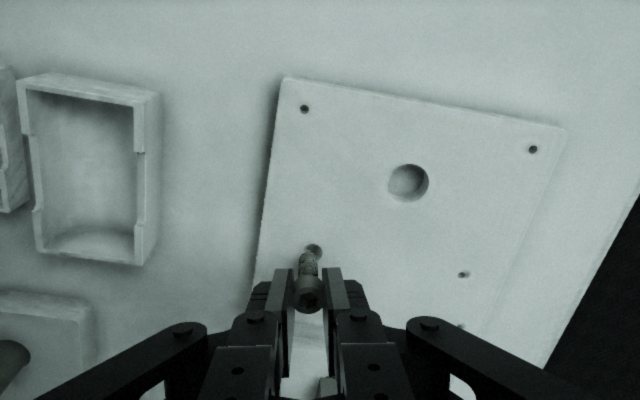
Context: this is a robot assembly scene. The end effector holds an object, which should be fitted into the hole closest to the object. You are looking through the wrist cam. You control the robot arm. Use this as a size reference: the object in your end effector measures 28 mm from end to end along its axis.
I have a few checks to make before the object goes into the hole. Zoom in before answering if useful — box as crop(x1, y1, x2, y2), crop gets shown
crop(250, 230, 350, 330)
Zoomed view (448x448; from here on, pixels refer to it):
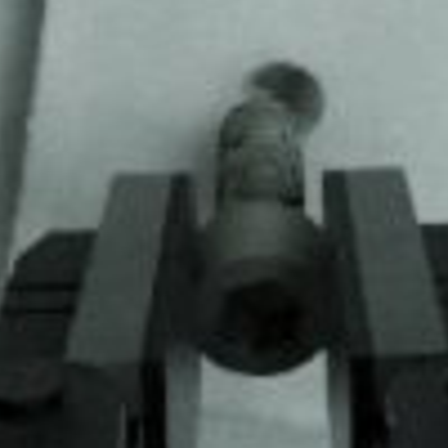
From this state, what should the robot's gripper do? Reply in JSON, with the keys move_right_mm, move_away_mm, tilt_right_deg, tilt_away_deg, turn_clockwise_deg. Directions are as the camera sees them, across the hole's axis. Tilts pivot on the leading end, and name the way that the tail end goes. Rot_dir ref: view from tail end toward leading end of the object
{"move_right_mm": 1.8, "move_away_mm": -1.8, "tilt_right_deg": 0, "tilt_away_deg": 1, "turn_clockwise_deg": 0}
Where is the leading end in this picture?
[260, 134]
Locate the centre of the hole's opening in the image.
[278, 103]
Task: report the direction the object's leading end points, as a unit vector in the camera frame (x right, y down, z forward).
[-0.03, -0.40, 0.92]
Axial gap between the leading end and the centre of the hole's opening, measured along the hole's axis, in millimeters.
3 mm
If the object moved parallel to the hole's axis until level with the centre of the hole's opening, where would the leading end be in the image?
[260, 119]
